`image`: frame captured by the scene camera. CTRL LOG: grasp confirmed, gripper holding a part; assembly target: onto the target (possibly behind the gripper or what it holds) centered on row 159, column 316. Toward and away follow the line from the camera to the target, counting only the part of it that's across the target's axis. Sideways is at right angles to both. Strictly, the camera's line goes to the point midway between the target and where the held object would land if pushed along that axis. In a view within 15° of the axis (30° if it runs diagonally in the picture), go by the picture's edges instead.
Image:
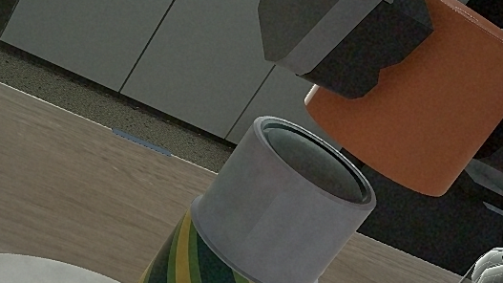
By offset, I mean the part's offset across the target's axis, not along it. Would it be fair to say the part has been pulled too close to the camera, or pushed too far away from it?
pulled
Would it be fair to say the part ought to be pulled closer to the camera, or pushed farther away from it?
pushed
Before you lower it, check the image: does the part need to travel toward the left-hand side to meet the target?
Yes
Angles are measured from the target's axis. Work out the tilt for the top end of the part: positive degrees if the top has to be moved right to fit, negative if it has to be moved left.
+2°
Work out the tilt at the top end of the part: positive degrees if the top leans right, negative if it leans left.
-2°
